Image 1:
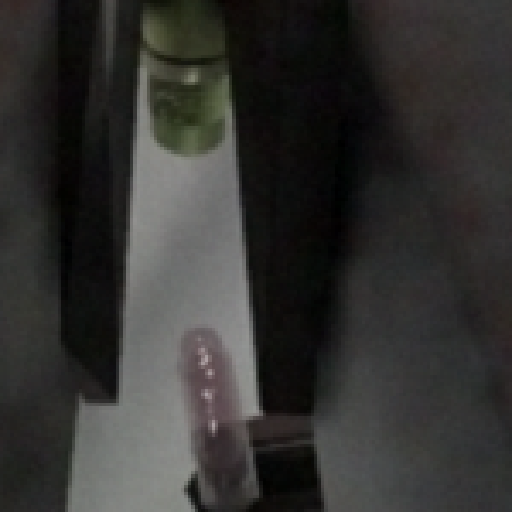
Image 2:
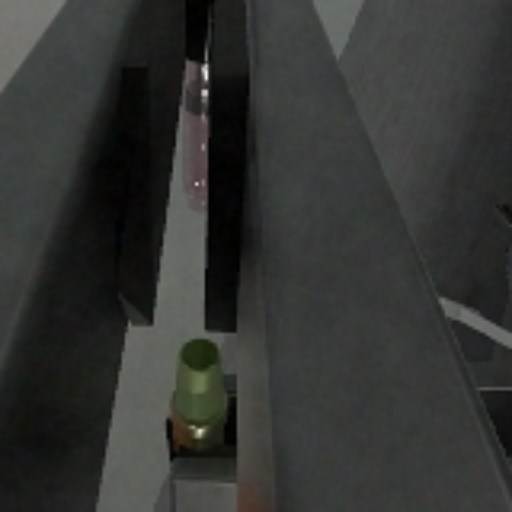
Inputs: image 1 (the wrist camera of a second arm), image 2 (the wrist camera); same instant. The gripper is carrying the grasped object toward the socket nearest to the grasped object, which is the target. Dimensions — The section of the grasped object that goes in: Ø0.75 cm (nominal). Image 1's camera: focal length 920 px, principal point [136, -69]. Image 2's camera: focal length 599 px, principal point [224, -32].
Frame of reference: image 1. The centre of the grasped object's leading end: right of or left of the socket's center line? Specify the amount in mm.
1.6 mm right

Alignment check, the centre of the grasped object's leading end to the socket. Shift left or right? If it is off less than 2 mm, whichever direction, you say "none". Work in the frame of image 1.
none

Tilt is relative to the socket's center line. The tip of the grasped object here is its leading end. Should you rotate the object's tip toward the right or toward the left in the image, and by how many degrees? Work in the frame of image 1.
Toward the right, 9°

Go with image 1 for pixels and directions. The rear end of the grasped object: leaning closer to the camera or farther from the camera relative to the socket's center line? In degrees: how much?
1 degree closer
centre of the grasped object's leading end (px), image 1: [200, 343]
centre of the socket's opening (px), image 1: [188, 133]
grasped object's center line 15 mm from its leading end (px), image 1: [216, 426]
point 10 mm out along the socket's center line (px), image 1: [188, 203]
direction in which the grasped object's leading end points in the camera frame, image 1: [-0.17, -0.90, -0.39]
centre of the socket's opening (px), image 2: [199, 354]
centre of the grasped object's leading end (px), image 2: [201, 202]
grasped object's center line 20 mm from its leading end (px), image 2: [203, 104]
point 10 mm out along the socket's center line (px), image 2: [200, 307]
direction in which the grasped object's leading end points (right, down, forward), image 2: [-0.03, 0.95, 0.31]
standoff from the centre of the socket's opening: 32.4 mm
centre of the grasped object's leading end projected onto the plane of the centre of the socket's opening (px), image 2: [199, 361]
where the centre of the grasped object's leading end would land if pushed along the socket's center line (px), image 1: [203, 134]

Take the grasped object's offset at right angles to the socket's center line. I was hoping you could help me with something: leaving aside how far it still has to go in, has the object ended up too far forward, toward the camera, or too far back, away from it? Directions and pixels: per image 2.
forward
